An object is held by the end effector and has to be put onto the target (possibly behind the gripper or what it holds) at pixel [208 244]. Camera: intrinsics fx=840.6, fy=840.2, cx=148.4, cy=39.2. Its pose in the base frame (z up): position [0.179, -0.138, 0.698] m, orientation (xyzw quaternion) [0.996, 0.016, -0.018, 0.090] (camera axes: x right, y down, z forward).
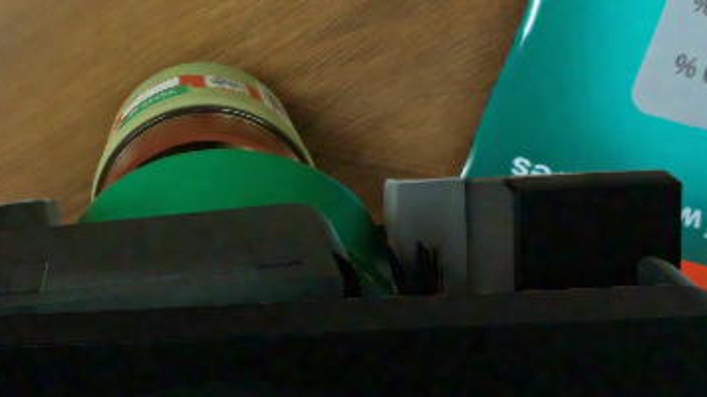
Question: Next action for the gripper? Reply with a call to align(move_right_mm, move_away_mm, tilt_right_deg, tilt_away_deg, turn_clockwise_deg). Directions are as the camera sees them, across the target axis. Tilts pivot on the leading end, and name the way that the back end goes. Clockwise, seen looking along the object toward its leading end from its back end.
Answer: align(-2.7, 10.6, 2, -20, 0)
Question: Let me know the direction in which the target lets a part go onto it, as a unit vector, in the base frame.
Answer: [0.00, 0.00, -1.00]
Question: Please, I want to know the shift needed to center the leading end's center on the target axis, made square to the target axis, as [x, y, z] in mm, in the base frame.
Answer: [-1.3, -10.8, 0.0]
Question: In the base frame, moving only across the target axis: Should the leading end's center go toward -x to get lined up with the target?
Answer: yes
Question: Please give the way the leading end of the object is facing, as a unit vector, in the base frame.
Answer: [-0.01, 0.34, -0.94]
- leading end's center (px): (223, 275)
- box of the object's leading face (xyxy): [65, 148, 384, 380]
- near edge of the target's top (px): (198, 133)
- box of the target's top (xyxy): [95, 133, 325, 349]
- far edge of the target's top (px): (218, 350)
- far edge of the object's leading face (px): (234, 380)
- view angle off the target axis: 24°
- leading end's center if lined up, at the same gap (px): (215, 322)
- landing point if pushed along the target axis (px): (216, 204)
